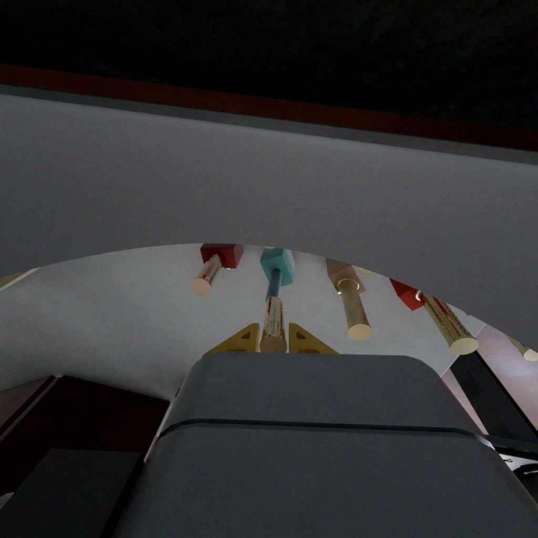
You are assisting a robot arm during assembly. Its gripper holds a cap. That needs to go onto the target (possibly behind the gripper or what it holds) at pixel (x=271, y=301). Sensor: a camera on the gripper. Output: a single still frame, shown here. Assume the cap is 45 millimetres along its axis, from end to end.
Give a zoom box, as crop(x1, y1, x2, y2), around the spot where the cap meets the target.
crop(220, 260, 320, 360)
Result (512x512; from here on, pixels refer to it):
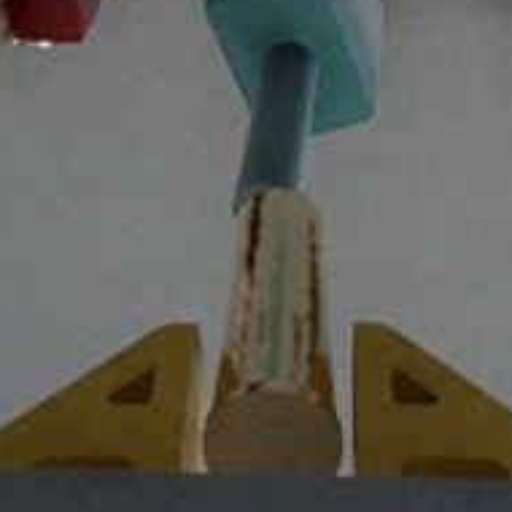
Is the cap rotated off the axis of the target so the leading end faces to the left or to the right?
Left
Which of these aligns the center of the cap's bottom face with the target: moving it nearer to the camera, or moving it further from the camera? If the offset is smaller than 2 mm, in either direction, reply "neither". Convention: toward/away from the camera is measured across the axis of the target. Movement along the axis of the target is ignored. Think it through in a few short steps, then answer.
Leading end at (280, 229), target at (264, 210)
Gap along the axis ≈ 4.2 mm
Pushed straight on, it lands at (283, 210)
Its miss has a component of 3.5 px nearer to the camera
Scale that way ≈ 5.48 px/mm
Offset = 3.5 / 5.48 = 0.6 mm
Answer: neither
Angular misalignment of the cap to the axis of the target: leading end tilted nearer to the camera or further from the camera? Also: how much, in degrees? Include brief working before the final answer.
Leading end at (280, 229)
30 mm back along its center line: (275, 362)
If it were straight, that would be at (254, 398)
The difference has a component of 34.6 px nearer to the camera
At about 6.02 px/mm, that's 34.6 / 6.02 = 5.7 mm
Its tail end leans asin(5.7 / 30) = 11° that way, so its leading end points further from the camera
Answer: 11° further
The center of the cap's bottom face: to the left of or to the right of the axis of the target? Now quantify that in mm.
2.7 mm right
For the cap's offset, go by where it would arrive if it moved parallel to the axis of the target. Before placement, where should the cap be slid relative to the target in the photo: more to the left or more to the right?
It should be slid more to the left.
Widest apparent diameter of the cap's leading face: 91 px
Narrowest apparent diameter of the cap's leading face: 79 px
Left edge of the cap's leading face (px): (235, 223)
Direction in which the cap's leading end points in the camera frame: [0.04, -0.37, 0.93]
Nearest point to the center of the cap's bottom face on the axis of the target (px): (260, 229)
